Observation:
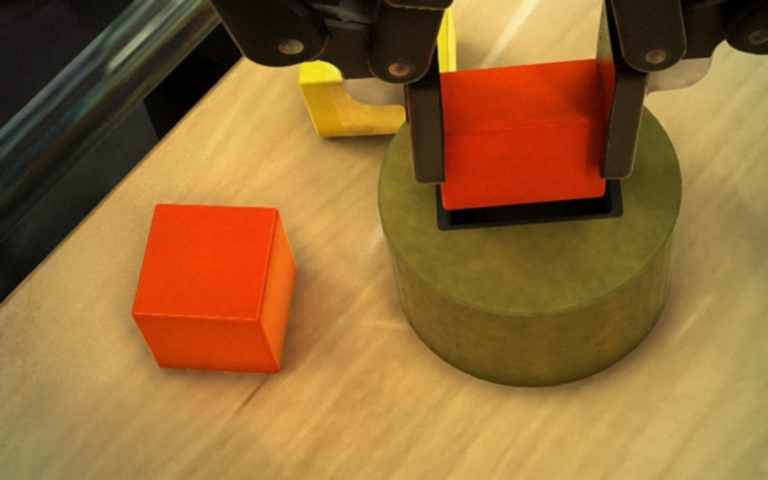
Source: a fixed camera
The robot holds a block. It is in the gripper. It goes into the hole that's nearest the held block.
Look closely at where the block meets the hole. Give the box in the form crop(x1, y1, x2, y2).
crop(390, 0, 730, 340)
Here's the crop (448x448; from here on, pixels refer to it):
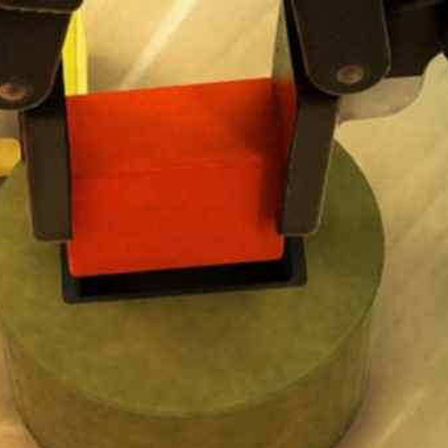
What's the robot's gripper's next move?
Shift the block 1.4 mm right and 2.2 mm farther from the camera. Then guide it straight in.
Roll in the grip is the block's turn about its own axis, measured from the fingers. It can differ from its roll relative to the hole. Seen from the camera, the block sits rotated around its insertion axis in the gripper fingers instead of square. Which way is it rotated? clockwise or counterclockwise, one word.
counterclockwise
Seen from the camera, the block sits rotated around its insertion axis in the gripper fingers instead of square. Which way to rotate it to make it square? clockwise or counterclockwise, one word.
clockwise
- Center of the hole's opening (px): [181, 240]
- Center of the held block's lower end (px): [172, 225]
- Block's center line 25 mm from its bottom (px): [171, 140]
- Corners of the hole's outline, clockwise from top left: [71, 201], [283, 183], [295, 280], [76, 297]
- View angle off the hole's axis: 34°
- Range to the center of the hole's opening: 33.3 cm
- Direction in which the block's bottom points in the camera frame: [0.09, 0.51, 0.85]
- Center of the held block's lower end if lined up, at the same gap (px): [179, 214]
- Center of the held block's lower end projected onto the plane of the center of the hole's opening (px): [174, 250]
